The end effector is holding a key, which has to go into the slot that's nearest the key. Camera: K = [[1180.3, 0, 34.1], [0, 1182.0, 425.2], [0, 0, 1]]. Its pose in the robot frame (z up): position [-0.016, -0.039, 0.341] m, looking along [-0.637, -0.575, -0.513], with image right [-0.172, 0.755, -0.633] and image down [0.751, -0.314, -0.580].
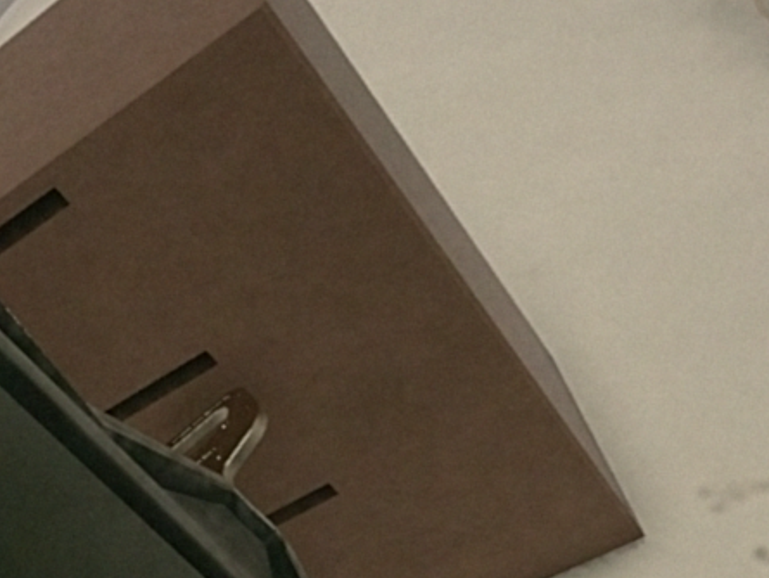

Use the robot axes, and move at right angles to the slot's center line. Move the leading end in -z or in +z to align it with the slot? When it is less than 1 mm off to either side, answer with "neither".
+z

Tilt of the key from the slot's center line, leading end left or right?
right

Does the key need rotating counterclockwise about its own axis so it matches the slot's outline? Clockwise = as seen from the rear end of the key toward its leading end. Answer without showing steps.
no

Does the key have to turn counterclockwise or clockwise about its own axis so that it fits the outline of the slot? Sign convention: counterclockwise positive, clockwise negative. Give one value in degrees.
-8

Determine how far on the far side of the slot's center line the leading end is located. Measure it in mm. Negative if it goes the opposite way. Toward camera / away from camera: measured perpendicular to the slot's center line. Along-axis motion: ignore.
-1.3

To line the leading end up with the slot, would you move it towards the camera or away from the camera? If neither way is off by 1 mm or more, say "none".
away

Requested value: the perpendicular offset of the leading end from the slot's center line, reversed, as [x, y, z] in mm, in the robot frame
[1.4, -6.4, 2.3]

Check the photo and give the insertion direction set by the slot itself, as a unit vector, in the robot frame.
[-0.98, -0.22, 0.00]

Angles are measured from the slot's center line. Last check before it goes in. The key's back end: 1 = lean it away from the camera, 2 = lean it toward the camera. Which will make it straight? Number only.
1

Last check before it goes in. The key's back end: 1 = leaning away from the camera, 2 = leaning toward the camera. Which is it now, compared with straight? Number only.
2

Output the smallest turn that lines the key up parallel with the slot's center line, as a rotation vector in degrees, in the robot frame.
[-3, 16, -6]
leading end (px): (193, 428)
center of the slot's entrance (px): (142, 399)
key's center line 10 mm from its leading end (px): (195, 460)
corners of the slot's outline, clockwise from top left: (69, 432), (206, 349), (219, 364), (83, 445)
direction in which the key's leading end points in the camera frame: [0.10, -0.43, 0.90]
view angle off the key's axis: 25 degrees
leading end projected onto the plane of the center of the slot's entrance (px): (187, 387)
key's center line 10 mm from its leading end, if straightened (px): (200, 477)
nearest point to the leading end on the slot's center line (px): (146, 440)
